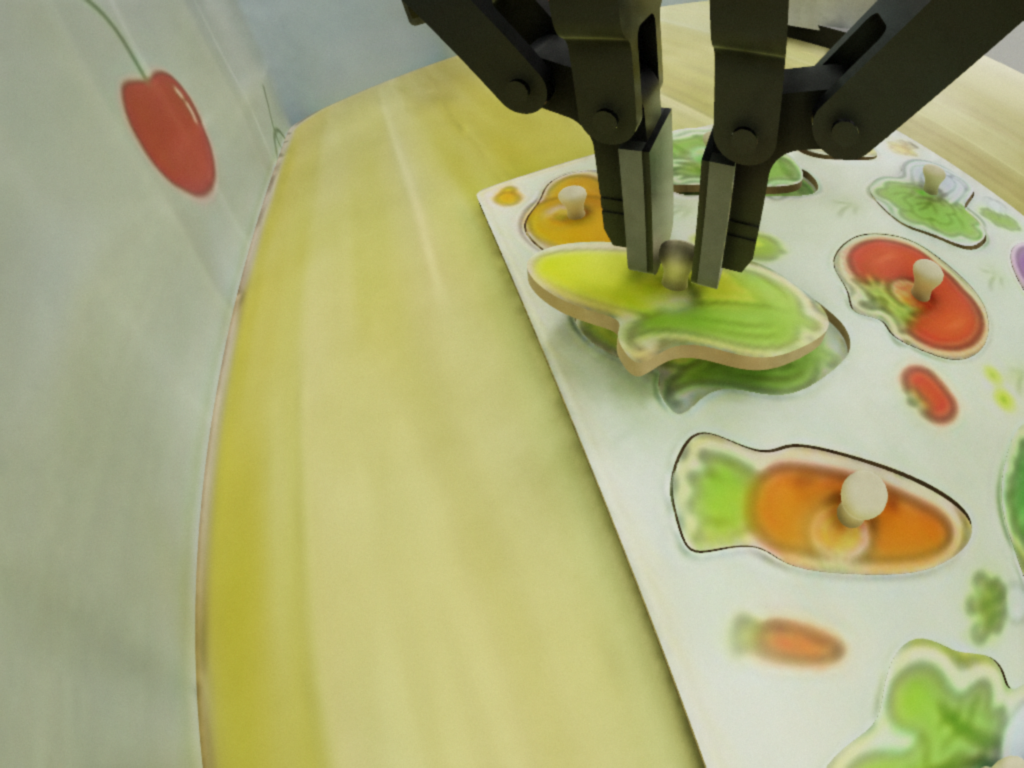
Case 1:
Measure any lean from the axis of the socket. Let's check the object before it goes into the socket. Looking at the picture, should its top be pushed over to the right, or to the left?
Left
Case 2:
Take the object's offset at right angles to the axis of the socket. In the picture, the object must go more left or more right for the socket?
More right
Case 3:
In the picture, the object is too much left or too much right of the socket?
Too much left
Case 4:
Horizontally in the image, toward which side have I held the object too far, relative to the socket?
The left.
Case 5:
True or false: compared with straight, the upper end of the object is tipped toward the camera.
False
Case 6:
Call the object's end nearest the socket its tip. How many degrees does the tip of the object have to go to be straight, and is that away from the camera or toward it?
8°, away from the camera
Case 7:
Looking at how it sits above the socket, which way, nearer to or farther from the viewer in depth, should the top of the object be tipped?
Toward the viewer
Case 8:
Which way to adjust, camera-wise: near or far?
Far.
